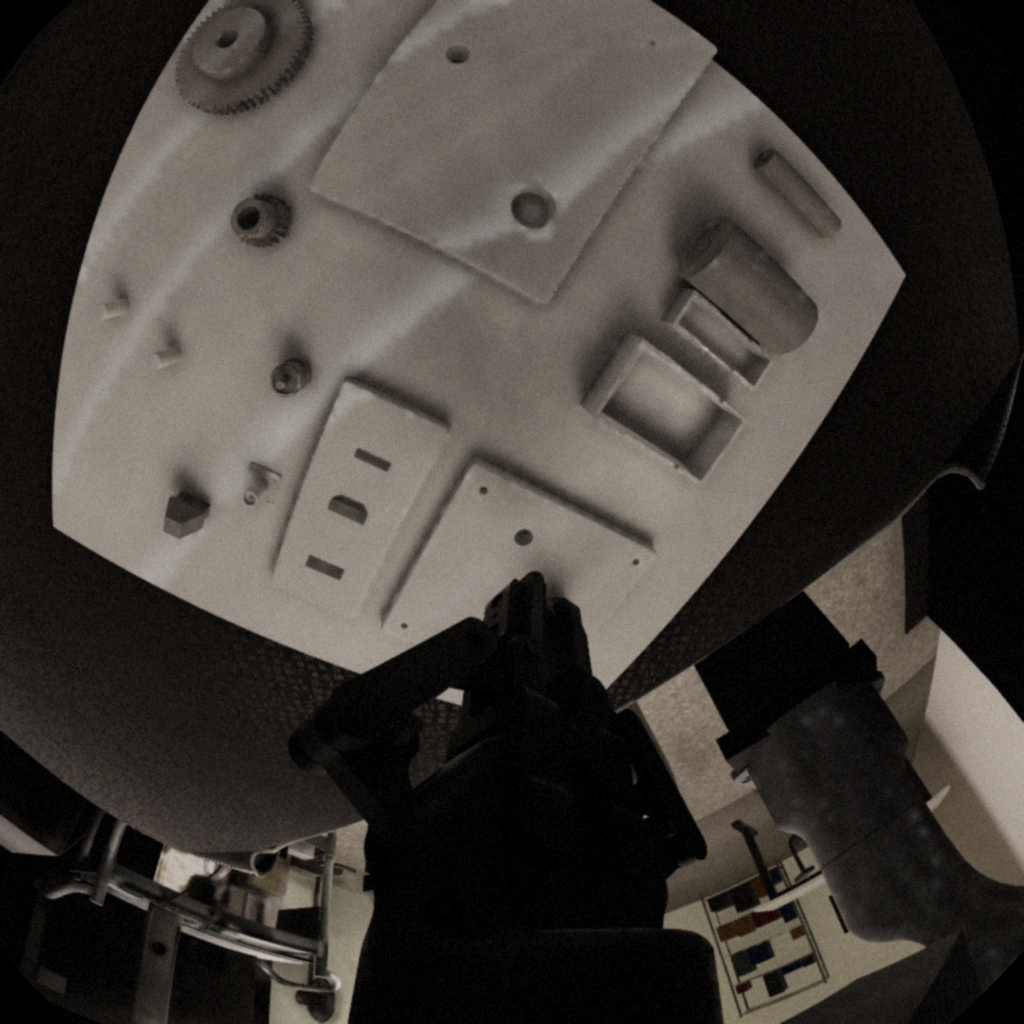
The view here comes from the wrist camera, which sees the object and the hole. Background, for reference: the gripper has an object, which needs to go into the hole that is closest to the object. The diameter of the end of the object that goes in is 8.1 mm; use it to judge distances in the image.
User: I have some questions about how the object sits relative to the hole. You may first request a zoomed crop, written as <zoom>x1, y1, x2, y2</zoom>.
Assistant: <zoom>470, 530, 570, 630</zoom>
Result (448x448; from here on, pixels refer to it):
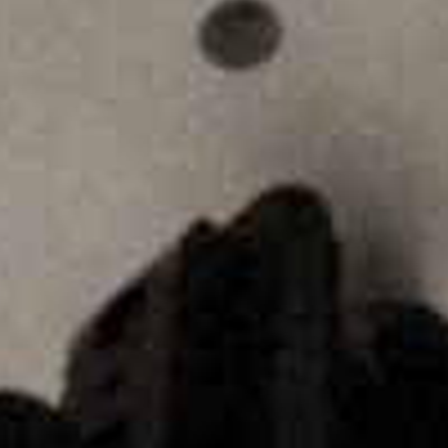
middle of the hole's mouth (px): x=240, y=34
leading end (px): x=287, y=218
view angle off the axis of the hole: 33°
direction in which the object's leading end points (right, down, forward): [0.00, -0.41, 0.91]
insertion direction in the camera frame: [-0.11, -0.48, 0.87]
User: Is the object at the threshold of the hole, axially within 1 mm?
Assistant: no
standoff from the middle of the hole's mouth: 29.8 mm
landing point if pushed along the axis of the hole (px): x=245, y=53
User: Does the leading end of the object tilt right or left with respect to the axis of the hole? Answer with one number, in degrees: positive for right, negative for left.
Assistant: 5
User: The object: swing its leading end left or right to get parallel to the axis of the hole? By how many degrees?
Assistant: left, 5°
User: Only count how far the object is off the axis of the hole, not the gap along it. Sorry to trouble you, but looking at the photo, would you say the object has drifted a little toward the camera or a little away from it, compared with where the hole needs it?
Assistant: away
